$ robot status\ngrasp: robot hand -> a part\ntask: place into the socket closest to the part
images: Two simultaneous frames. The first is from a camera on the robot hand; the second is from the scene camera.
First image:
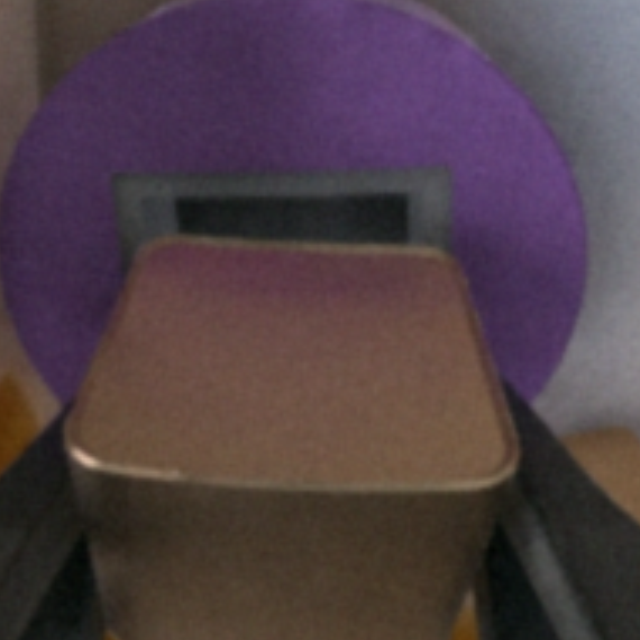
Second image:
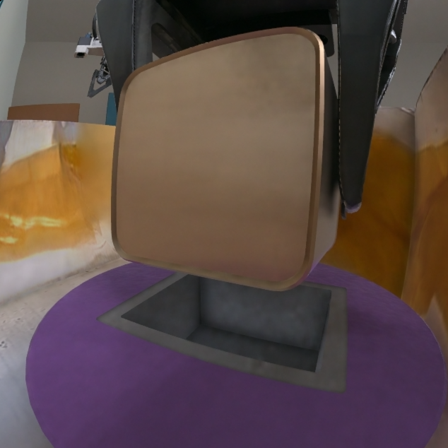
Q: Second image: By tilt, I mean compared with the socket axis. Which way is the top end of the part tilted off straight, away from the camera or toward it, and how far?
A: Away from the camera, 4 degrees
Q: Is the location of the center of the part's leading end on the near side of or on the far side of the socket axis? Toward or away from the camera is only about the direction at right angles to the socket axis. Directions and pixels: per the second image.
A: far side
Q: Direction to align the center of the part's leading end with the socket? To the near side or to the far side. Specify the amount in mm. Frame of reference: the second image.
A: near side, 1.2 mm
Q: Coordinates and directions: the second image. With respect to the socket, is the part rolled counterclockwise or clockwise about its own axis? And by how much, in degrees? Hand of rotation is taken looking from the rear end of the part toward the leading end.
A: clockwise, 5°
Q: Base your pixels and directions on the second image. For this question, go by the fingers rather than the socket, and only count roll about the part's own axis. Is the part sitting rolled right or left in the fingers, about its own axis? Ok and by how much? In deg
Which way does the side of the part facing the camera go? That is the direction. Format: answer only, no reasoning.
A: left, 3°
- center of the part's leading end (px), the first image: [294, 345]
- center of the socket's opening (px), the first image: [285, 303]
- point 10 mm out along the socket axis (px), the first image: [281, 335]
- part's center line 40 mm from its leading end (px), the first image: [284, 550]
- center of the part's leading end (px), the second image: [233, 257]
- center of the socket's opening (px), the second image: [239, 303]
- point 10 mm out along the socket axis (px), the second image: [240, 267]
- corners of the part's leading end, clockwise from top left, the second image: [115, 261], [206, 239], [326, 256], [295, 299]
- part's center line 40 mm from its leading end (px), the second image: [242, 102]
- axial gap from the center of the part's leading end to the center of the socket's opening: 12.2 mm
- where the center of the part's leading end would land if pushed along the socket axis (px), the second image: [231, 301]
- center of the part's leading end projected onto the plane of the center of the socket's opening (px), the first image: [298, 305]
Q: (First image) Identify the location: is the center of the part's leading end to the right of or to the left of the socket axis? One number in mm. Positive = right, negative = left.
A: +2.3
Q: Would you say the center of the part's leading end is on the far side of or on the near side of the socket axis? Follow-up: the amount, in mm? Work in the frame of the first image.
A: far side, 0.2 mm
